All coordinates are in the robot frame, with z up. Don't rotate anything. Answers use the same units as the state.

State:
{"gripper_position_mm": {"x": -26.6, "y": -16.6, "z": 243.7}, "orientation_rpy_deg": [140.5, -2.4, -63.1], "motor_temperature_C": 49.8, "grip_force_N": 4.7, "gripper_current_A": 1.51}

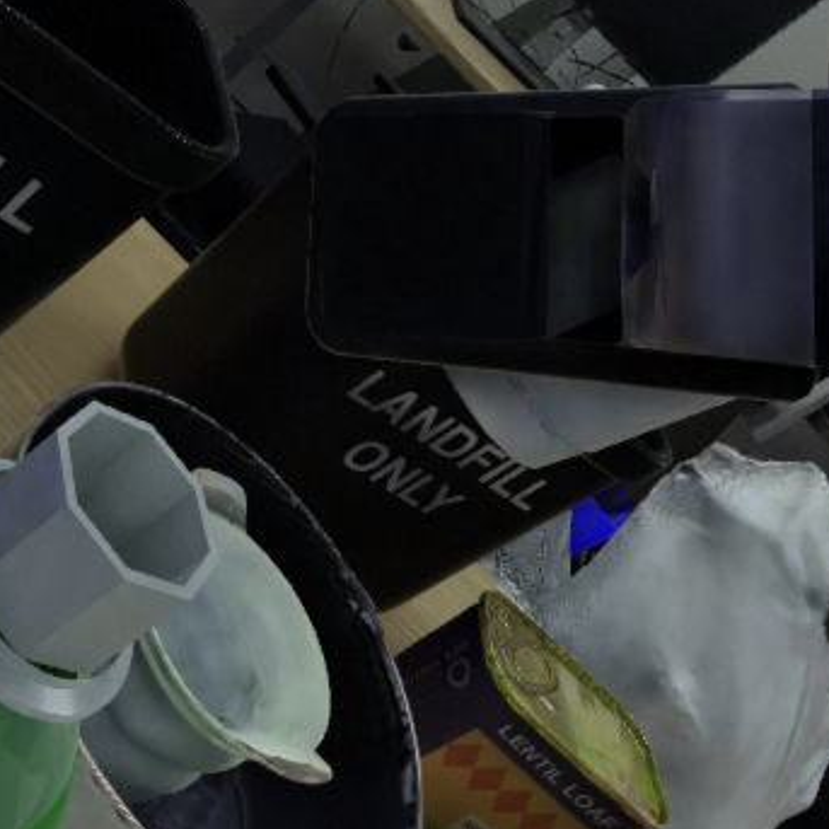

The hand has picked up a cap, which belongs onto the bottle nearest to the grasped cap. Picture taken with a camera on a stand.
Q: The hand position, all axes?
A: {"x": -26.6, "y": -16.6, "z": 243.7}

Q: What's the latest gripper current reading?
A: 1.51 A
